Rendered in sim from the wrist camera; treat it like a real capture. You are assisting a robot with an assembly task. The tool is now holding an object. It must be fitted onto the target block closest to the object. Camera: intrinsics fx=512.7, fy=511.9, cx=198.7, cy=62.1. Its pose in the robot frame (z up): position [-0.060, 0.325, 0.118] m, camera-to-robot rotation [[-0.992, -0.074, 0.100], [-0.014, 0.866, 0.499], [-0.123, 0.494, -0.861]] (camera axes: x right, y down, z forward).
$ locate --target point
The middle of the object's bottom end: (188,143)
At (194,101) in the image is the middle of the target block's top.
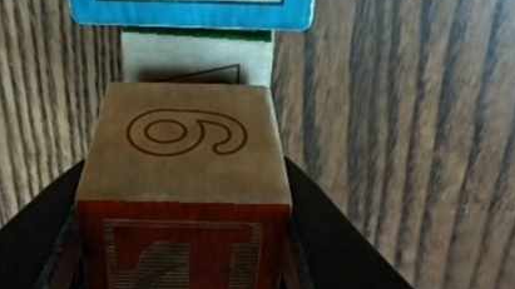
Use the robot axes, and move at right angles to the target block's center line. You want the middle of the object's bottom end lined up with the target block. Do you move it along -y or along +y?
-y
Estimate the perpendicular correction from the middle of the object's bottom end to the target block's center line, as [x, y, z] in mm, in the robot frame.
[-0.3, -5.4, 0.0]
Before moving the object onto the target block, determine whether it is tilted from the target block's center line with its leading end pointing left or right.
left
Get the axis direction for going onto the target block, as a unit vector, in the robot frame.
[0.00, 0.00, -1.00]
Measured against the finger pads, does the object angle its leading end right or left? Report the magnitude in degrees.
right, 1°
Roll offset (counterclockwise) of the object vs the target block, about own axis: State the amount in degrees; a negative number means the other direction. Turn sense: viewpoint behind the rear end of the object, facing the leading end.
-1
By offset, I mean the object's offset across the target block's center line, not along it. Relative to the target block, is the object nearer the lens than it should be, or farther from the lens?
Farther
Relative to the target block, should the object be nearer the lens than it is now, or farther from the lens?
Nearer
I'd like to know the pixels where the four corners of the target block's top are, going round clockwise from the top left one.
(118,30), (274,41), (262,164), (127,151)
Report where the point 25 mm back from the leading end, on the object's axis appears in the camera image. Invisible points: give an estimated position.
(183,247)
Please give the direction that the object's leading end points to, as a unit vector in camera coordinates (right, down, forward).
[0.01, -0.51, 0.86]
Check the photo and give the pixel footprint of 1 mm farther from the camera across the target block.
4.0
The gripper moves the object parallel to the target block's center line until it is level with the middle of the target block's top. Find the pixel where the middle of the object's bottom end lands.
(192,122)
